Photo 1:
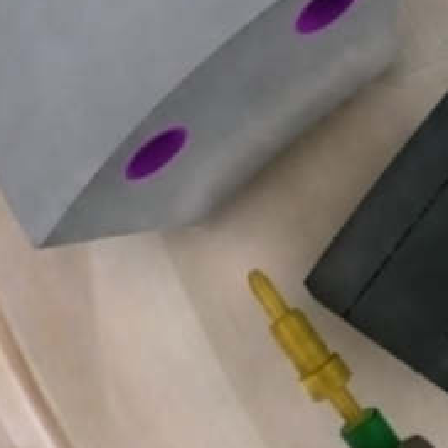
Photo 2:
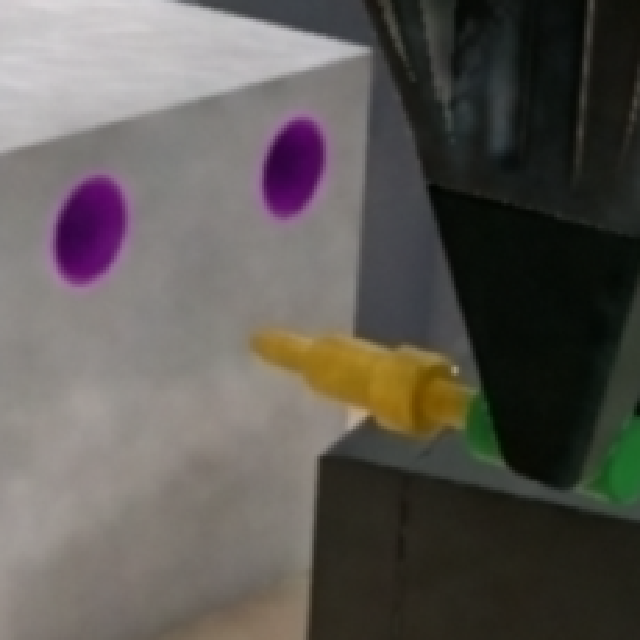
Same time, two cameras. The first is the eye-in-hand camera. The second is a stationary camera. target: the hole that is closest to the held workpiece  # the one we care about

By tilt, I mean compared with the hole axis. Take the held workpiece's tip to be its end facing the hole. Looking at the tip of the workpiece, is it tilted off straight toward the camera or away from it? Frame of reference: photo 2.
Away
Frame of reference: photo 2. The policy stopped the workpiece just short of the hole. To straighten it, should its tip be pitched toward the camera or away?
Its tip should be pitched toward the camera.
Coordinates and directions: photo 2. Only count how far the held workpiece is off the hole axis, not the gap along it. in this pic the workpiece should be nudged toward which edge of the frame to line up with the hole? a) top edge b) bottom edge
a
